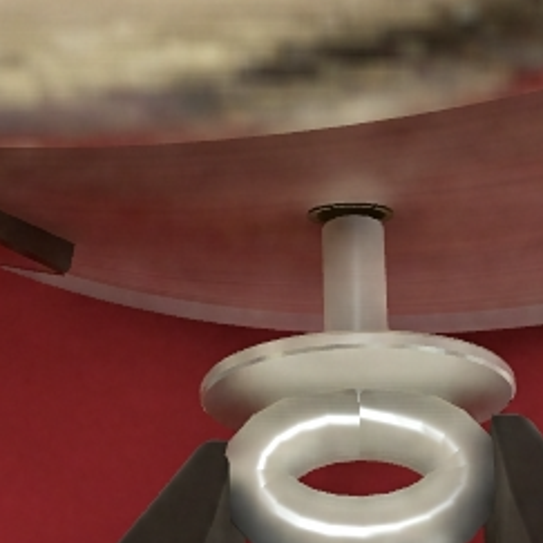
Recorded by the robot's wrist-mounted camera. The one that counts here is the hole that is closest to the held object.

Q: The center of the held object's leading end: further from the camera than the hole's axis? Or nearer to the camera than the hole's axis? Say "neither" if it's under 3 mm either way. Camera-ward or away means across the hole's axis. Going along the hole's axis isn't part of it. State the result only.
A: neither
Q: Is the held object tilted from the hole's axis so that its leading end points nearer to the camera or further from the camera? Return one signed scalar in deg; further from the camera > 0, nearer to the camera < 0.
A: 13
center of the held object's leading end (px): (352, 228)
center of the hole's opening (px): (350, 217)
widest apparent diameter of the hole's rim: 69 px
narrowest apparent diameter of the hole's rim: 16 px
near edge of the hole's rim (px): (350, 208)
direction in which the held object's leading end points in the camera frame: [-0.04, -0.92, 0.38]
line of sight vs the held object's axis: 64 degrees
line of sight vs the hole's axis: 76 degrees
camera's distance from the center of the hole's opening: 12.0 cm
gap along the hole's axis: 1.1 mm
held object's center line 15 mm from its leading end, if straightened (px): (356, 392)
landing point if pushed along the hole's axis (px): (352, 216)
